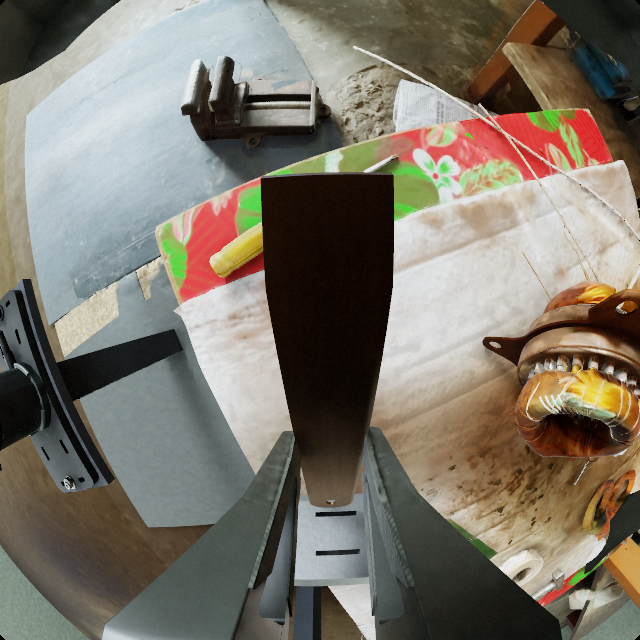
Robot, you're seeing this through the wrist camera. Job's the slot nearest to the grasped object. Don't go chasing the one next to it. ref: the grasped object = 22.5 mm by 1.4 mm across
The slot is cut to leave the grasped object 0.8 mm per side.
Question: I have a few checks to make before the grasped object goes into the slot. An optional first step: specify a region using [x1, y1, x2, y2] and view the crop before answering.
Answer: [280, 420, 400, 540]
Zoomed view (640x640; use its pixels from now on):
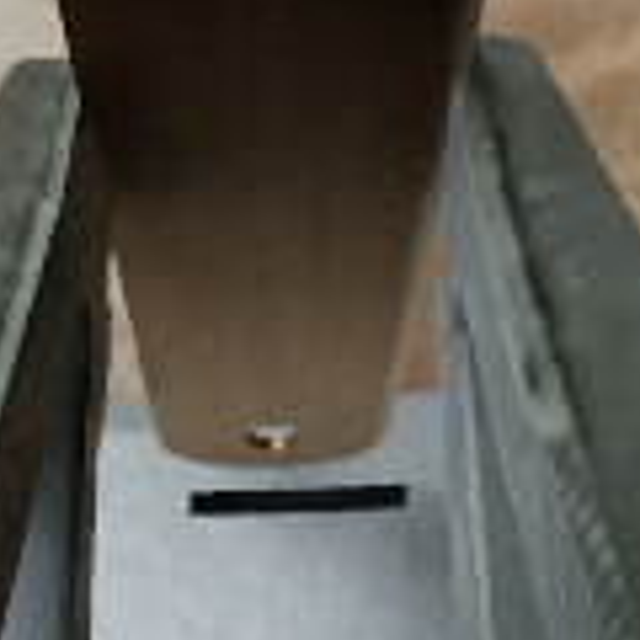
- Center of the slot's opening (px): [299, 501]
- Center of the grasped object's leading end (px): [273, 462]
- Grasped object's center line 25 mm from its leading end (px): [273, 398]
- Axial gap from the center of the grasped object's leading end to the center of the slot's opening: 10.7 mm
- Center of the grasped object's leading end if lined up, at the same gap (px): [302, 467]
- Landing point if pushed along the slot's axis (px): [272, 496]
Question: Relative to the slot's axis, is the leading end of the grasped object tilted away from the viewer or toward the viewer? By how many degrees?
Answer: 8 deg away
